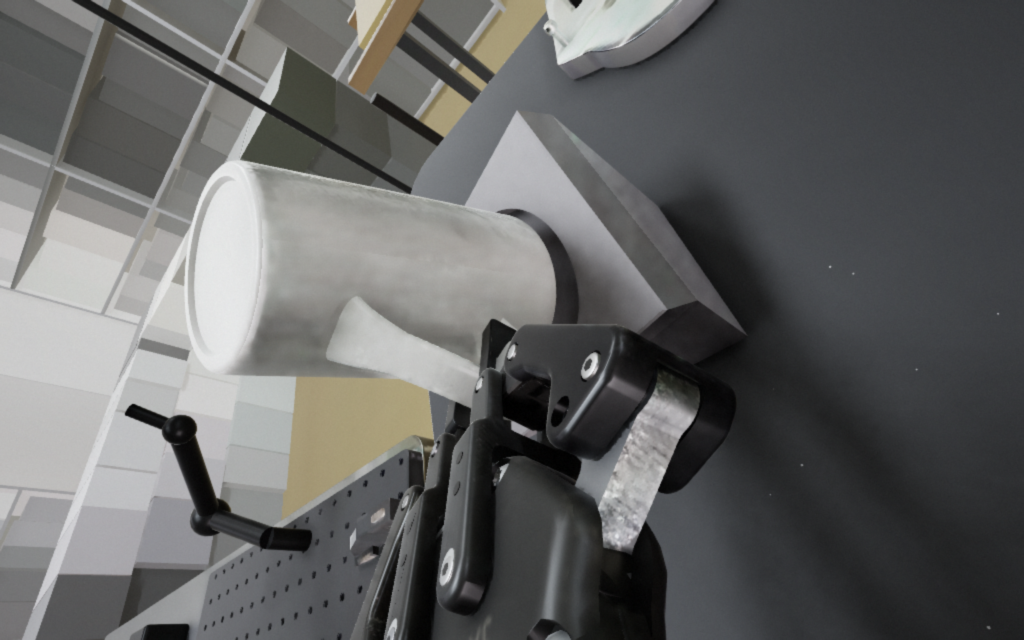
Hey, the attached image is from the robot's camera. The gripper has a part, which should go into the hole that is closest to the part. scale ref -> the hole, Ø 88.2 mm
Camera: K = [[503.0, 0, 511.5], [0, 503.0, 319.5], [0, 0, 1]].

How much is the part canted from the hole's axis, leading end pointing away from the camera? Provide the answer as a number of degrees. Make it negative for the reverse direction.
+8

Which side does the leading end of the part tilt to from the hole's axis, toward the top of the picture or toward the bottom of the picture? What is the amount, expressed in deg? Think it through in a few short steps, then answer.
Leading end at (491, 297)
50 mm back along its center line: (410, 288)
If it were straight, that would be at (405, 314)
The difference has a component of 24.4 px toward the top of the picture
At about 2.28 px/mm, that's 24.4 / 2.28 = 10.7 mm
Its tail end leans asin(10.7 / 50) = 12° that way, so its leading end points toward the bottom of the picture
So: Down, 12°

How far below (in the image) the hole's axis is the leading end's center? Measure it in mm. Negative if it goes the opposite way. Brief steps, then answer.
Leading end at (491, 297), hole at (514, 293)
Gap along the axis ≈ 16.5 mm
Pushed straight in, it lands at (514, 293)
Its miss has a component of 0.2 px toward the top of the picture
Scale that way ≈ 1.89 px/mm
Offset = 0.2 / 1.89 = 0.1 mm
So: -0.1

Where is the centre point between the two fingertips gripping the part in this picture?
(496, 357)

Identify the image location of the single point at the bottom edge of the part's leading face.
(495, 381)

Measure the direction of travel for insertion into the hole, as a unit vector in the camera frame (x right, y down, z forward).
[0.74, -0.18, 0.65]

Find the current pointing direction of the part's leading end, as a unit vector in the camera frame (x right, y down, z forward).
[0.67, 0.05, 0.74]

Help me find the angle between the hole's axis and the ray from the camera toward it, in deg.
48°
